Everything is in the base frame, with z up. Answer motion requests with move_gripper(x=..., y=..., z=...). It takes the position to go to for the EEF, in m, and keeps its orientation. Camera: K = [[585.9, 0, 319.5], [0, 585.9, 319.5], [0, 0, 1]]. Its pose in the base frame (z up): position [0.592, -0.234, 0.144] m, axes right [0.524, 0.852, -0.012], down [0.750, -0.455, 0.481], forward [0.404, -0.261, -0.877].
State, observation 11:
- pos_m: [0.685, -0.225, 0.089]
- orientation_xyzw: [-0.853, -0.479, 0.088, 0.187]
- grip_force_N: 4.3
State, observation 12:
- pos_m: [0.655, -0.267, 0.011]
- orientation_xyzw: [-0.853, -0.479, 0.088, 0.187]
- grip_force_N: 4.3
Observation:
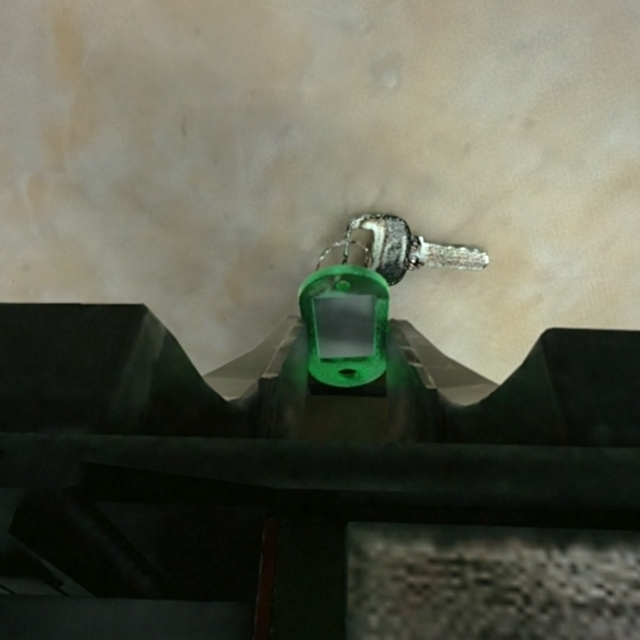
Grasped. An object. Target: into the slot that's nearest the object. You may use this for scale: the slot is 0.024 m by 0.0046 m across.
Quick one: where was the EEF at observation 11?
[0.685, -0.225, 0.089]
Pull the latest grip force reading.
4.3 N
